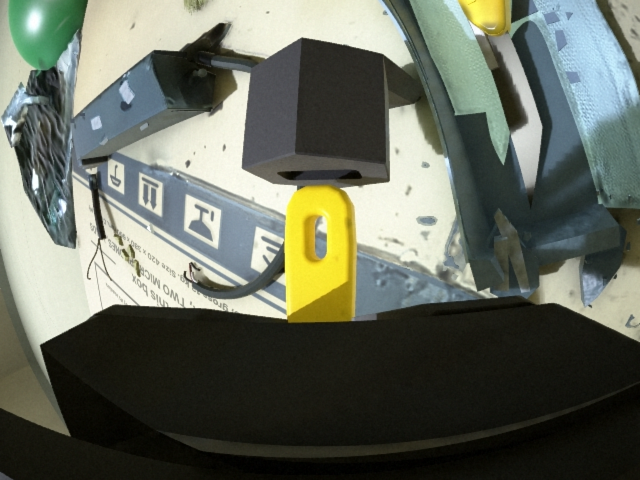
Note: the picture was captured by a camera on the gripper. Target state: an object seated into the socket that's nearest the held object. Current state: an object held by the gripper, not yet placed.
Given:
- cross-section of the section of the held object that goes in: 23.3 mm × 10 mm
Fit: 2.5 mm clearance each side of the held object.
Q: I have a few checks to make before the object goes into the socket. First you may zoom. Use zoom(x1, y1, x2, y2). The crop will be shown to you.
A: zoom(240, 150, 460, 370)
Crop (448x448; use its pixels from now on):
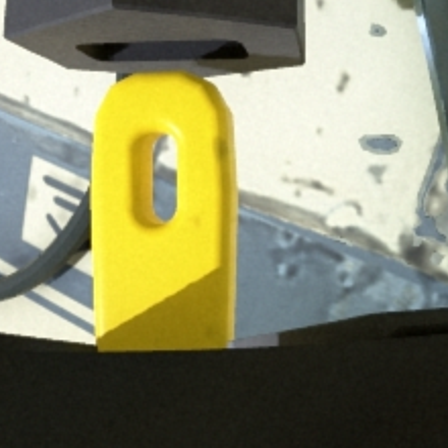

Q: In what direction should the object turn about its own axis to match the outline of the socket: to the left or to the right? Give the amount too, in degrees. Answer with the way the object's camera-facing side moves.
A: 2° right

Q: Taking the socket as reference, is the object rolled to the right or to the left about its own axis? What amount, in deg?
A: 2° left

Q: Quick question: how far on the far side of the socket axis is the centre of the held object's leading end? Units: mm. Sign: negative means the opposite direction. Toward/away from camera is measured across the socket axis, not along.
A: 0.4

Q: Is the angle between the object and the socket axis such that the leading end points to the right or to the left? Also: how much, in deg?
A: 2° left

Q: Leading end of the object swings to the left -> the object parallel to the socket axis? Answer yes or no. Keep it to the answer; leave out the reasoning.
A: no

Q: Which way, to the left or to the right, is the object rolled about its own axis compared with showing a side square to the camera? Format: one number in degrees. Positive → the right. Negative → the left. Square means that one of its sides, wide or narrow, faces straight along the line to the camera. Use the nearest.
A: -17
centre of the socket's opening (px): (163, 51)
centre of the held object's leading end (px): (164, 74)
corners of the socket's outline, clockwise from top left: (68, 44), (240, 39), (251, 59), (99, 62)
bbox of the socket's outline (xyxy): [68, 39, 251, 62]
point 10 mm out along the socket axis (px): (161, 109)
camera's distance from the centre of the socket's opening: 11.4 cm
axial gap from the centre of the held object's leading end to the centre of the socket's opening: 3.9 mm
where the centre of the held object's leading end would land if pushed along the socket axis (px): (164, 52)
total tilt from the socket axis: 2°
